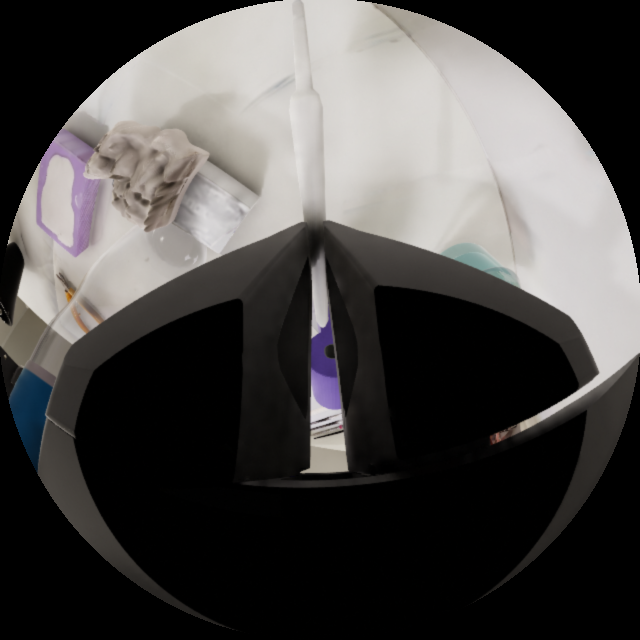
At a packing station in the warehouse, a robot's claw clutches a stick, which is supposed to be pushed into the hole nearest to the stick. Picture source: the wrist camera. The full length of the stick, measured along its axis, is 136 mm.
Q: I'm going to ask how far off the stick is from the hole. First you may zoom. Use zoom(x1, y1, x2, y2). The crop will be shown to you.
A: zoom(270, 260, 380, 370)
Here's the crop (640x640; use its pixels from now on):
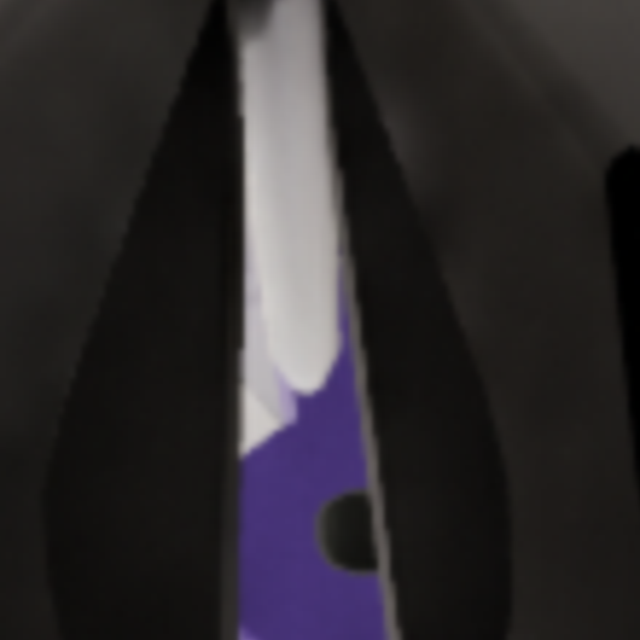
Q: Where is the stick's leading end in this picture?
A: [307, 381]
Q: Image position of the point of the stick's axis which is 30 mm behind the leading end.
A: [284, 68]
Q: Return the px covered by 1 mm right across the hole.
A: 10.7
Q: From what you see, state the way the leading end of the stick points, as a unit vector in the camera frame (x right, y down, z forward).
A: [0.06, 0.72, 0.69]
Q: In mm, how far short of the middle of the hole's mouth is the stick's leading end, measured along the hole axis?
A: 19.7 mm
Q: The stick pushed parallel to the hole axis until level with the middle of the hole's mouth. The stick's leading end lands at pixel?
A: [317, 524]
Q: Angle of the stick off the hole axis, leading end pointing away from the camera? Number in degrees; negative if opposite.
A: -2
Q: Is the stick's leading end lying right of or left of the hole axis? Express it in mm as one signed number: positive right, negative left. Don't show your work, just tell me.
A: -5.8
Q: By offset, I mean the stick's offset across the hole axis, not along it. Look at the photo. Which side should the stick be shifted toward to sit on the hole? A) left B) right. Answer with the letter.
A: B
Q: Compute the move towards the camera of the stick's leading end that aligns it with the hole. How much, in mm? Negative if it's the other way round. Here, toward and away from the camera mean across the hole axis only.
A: 1.0
